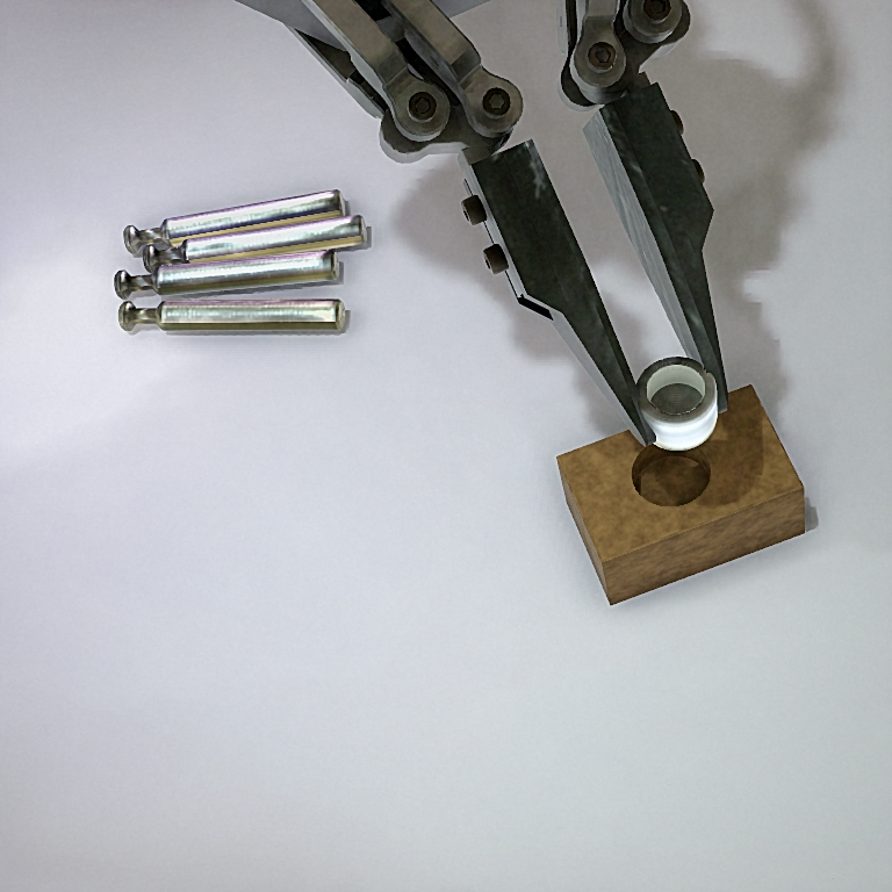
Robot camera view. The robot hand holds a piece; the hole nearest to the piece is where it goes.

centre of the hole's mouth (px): (670, 472)
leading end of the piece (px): (678, 421)
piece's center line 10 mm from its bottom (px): (676, 393)
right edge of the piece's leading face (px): (716, 417)
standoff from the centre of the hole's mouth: 26.7 mm
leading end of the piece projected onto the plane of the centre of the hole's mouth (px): (686, 491)
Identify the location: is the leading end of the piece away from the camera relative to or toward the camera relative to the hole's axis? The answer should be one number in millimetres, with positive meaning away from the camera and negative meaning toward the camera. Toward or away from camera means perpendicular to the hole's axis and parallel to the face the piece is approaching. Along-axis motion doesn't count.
-4.8
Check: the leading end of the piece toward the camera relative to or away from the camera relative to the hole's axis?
toward
